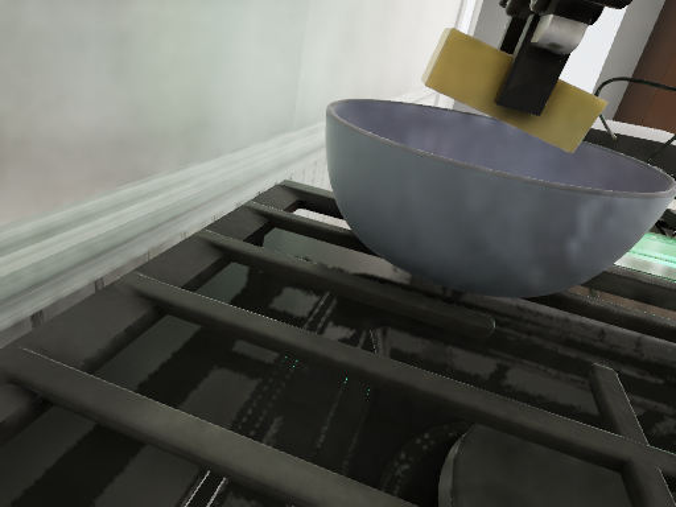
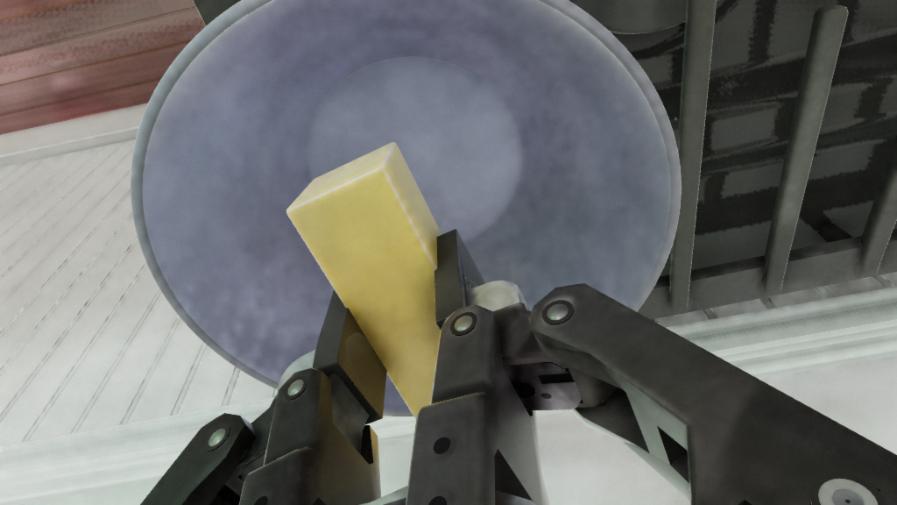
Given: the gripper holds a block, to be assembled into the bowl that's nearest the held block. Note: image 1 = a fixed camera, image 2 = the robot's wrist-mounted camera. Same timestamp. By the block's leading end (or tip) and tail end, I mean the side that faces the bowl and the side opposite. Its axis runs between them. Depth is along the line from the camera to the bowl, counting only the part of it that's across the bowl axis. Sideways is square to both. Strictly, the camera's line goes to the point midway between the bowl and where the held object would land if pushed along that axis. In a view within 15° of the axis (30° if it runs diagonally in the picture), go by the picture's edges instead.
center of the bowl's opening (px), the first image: [488, 136]
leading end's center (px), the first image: [493, 116]
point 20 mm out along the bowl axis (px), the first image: [500, 95]
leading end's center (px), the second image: [417, 277]
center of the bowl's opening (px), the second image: [417, 256]
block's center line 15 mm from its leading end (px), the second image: [414, 301]
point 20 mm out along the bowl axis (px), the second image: [417, 298]
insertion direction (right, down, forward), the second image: [-0.06, -0.60, 0.79]
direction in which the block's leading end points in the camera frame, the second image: [0.00, -0.41, 0.91]
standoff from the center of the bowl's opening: 10.1 mm
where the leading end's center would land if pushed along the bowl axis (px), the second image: [417, 257]
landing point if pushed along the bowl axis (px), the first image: [487, 135]

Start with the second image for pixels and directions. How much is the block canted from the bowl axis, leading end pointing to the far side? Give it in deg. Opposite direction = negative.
13

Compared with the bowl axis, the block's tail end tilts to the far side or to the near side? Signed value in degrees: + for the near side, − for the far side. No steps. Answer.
13

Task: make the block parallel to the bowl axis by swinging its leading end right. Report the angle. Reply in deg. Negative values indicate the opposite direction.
-4

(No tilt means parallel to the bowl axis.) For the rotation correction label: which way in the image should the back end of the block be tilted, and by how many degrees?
Right, 4°
